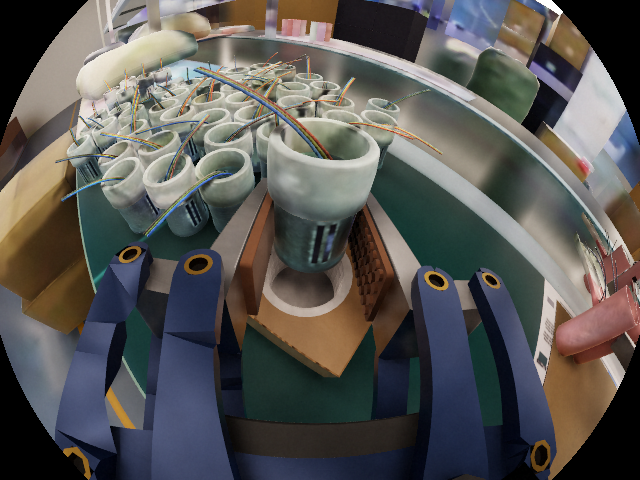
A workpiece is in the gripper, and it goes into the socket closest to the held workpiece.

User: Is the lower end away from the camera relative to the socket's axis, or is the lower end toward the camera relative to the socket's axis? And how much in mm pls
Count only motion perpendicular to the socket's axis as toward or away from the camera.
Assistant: 12.8 mm away
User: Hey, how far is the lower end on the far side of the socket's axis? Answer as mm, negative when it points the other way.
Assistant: 12.8
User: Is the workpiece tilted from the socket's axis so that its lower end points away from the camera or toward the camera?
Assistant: toward
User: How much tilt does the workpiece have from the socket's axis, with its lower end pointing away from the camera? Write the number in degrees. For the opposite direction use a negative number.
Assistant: -5
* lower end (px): [309, 242]
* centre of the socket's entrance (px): [305, 270]
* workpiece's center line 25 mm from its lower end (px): [315, 201]
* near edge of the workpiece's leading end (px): [305, 273]
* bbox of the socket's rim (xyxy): [266, 237, 344, 308]
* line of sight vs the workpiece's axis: 39°
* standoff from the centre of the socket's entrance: 3.5 mm
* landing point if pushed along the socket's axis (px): [309, 246]
